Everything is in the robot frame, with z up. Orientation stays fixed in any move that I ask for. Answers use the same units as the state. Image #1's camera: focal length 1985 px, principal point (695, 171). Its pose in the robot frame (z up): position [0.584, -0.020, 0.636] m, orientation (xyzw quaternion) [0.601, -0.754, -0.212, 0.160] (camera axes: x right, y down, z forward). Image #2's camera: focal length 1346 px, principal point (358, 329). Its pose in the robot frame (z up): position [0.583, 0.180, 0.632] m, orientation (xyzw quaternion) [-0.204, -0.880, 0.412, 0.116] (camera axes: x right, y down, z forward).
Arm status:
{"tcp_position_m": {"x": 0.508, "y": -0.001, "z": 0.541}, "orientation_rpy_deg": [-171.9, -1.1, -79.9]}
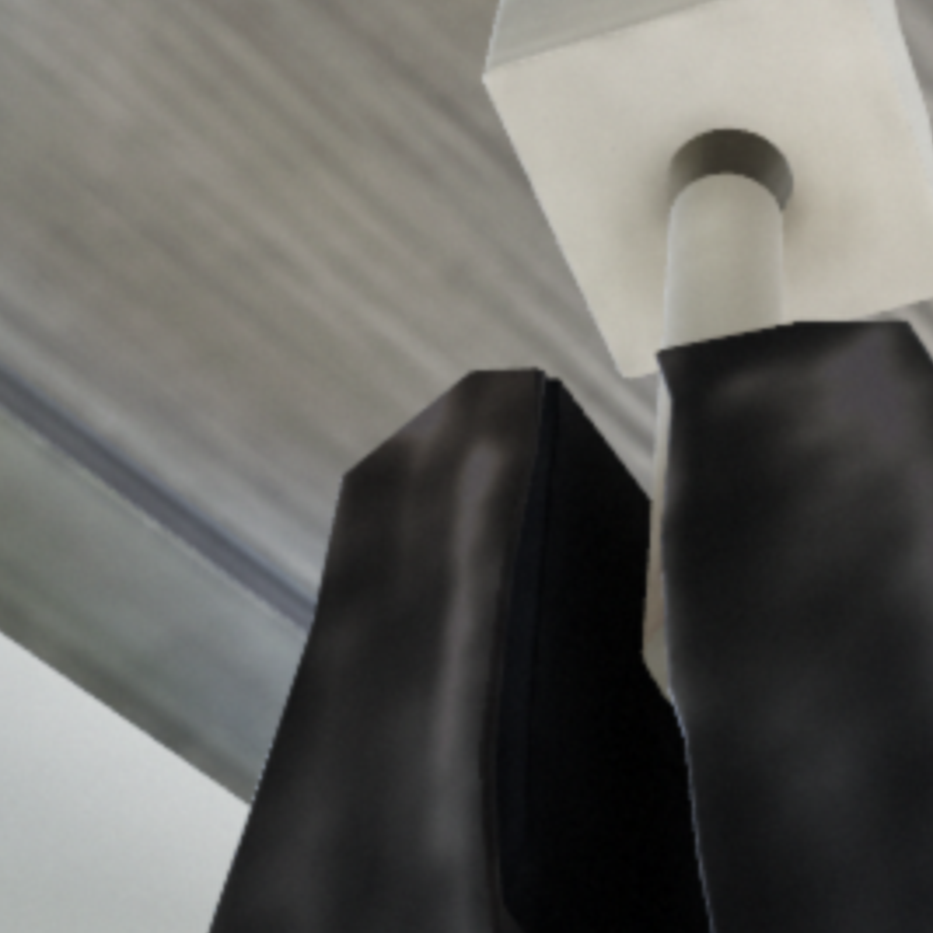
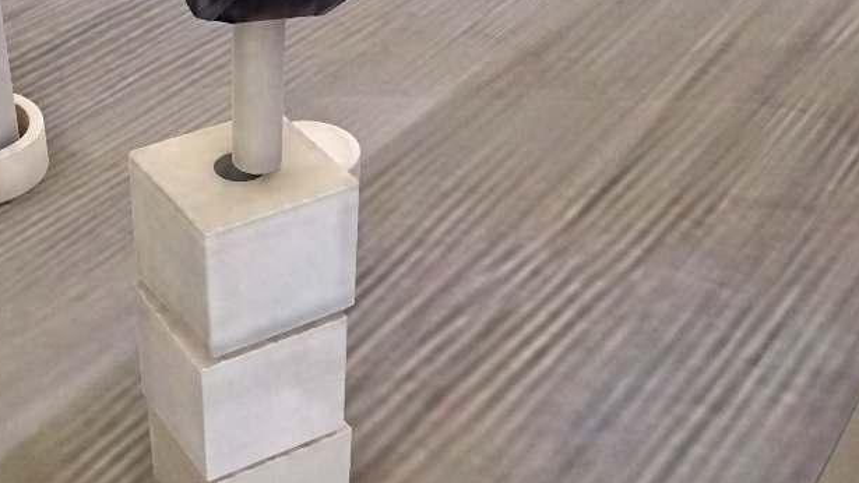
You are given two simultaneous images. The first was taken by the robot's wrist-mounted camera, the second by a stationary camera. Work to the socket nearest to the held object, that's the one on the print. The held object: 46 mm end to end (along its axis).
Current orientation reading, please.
[-171.9, -1.1, -79.9]

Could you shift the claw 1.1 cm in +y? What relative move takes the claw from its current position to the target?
{"x": 0.000, "y": 0.011, "z": 0.000}

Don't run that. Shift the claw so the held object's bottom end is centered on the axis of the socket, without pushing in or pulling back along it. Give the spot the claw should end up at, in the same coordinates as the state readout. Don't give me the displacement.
{"x": 0.511, "y": -0.002, "z": 0.541}
